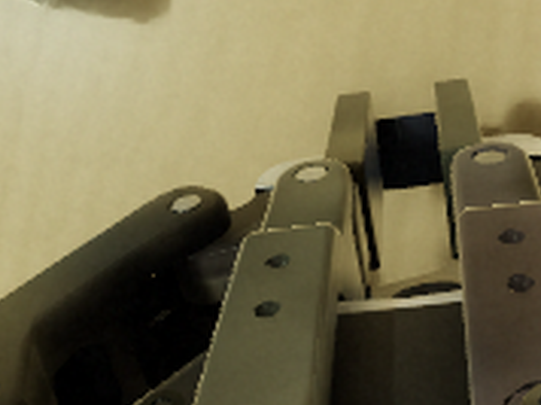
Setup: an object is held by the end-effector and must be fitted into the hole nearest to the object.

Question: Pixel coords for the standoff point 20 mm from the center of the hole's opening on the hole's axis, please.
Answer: [417, 201]

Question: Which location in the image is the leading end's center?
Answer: [416, 185]

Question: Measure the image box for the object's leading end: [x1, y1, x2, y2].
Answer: [380, 179, 453, 190]

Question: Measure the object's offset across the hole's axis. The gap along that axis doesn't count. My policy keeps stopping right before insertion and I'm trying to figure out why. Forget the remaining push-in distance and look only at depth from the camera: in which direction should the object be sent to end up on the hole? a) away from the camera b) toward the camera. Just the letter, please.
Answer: b

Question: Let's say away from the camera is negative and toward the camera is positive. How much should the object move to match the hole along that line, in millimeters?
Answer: +7.2 mm

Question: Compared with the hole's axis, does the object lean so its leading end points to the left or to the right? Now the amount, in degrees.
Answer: left, 0.3°

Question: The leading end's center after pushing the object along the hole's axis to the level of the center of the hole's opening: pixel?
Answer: [430, 283]

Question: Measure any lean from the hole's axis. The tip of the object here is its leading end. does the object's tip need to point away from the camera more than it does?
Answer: yes

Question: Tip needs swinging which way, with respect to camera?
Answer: Away from the camera.

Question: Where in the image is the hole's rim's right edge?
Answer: [470, 288]

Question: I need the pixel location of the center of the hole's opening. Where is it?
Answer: [430, 294]

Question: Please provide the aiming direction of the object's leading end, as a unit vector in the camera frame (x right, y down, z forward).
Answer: [0.14, 0.99, 0.05]
